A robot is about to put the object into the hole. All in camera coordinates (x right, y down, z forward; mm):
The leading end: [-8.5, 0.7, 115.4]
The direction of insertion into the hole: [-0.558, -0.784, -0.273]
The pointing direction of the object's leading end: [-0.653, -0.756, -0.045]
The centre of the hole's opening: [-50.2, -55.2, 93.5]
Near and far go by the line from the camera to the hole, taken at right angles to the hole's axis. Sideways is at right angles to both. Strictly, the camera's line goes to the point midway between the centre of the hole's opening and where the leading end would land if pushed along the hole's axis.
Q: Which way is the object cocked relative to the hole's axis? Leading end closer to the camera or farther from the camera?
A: farther

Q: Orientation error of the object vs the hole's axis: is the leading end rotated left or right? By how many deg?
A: 4 deg left

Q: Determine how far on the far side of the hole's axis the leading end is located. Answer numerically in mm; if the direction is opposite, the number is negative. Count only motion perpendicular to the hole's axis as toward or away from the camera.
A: 1.9

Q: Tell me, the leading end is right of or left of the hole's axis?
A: right
